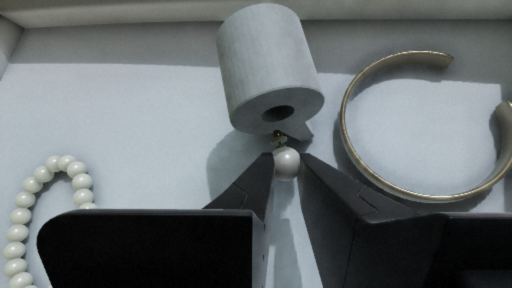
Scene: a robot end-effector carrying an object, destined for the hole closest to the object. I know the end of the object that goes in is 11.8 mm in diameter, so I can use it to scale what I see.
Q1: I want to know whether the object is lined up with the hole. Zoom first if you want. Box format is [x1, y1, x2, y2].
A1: [200, 70, 330, 200]
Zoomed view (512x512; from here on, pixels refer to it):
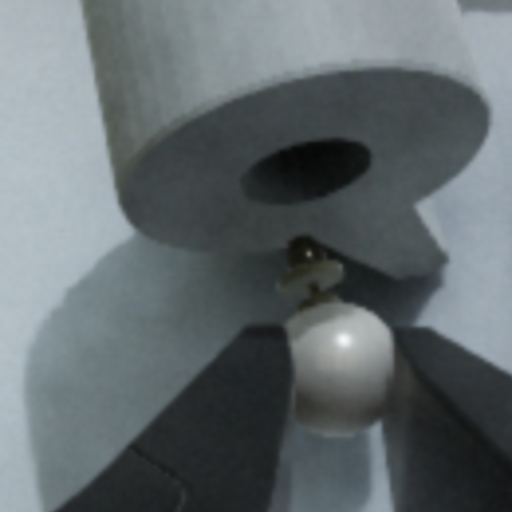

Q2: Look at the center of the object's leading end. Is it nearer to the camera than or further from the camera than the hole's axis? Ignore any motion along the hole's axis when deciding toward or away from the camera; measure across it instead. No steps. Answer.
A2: Further

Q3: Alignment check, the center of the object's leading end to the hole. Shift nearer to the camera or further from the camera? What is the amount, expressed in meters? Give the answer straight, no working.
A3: 0.0094 m nearer

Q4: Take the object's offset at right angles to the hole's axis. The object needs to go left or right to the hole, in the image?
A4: Right

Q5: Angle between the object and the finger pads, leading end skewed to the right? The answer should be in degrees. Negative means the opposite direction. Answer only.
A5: -14

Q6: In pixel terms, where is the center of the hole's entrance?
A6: (305, 173)

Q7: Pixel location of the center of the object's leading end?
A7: (299, 238)

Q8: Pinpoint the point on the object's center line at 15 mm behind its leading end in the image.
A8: (338, 378)

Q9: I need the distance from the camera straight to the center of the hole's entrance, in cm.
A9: 10.5 cm

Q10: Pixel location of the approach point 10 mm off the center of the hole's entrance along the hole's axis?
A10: (330, 270)

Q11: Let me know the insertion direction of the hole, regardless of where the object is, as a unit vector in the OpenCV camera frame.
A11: [-0.20, -0.92, 0.35]

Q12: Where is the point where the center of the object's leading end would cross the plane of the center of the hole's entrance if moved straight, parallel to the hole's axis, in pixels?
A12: (294, 217)
